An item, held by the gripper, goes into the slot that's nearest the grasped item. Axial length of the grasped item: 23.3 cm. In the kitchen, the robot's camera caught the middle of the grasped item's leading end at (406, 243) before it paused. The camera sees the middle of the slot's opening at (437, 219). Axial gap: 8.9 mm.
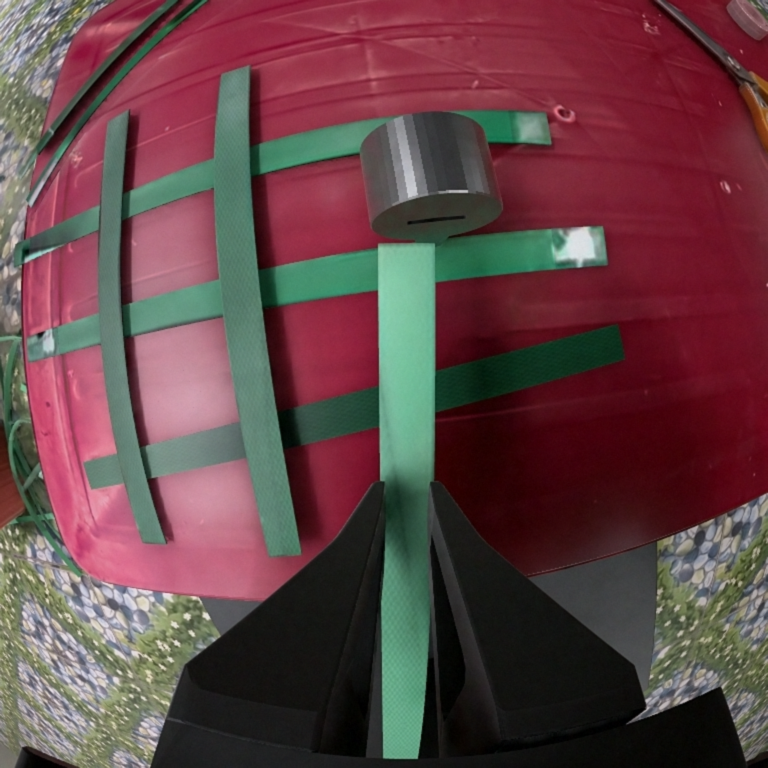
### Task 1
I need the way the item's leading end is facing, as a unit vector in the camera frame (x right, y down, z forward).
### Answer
[-0.01, -1.00, -0.06]
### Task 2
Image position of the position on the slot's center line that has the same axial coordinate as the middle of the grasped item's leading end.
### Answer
(442, 246)
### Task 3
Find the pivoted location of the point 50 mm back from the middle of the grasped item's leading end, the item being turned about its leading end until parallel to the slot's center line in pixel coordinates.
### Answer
(430, 419)
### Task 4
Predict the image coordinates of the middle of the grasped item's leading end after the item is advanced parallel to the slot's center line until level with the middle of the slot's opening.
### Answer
(401, 214)
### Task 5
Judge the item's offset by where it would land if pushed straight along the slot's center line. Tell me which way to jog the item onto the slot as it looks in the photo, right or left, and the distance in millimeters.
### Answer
Right, 10.1 millimeters
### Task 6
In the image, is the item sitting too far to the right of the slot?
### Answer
No
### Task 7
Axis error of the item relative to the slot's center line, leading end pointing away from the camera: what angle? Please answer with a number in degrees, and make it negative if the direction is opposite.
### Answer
1.3
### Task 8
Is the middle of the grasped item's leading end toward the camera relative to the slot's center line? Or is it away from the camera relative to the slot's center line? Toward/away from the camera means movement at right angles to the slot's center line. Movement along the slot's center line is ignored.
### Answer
toward
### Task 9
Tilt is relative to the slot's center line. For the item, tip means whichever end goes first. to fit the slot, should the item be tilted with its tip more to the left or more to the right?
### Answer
left
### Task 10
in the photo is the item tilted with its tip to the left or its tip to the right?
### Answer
right
